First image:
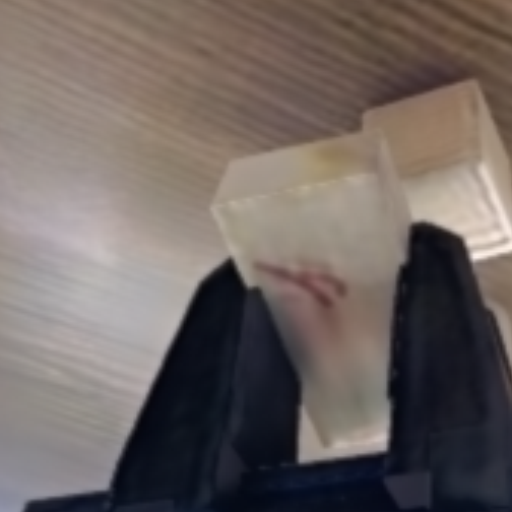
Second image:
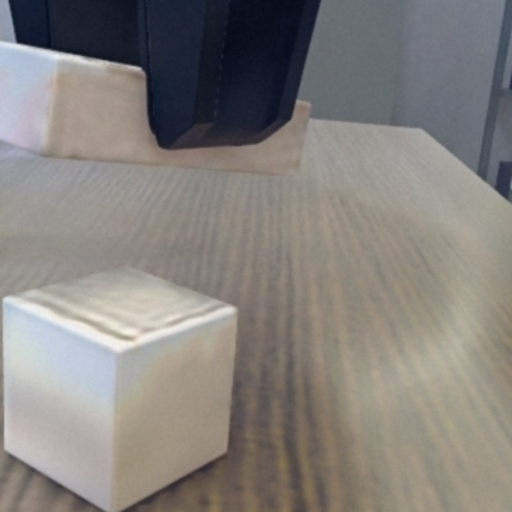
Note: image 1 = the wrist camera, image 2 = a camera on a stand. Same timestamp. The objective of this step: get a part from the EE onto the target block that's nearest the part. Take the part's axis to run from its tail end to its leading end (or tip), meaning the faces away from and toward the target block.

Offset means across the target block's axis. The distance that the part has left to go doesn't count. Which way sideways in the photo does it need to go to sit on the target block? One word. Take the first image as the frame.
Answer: right
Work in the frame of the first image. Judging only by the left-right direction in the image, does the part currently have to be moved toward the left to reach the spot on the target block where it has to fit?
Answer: No
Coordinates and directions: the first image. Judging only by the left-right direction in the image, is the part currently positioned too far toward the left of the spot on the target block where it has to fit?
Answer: Yes
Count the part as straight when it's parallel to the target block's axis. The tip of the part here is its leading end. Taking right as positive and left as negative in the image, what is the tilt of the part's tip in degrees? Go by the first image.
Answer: 2°
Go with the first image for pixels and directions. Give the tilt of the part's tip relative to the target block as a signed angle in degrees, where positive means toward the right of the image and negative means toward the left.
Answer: +2°
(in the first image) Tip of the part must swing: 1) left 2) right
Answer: 1
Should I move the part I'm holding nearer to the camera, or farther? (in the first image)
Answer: I should move it farther.
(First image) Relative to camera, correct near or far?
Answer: Far
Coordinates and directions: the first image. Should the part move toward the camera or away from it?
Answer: away
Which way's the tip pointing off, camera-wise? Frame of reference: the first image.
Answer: Away from the camera.
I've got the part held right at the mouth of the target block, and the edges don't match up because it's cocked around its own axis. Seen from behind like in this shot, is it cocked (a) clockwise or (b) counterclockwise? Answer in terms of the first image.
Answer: a
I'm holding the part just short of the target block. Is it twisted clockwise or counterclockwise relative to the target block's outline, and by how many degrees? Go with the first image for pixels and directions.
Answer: Clockwise, 5 degrees.
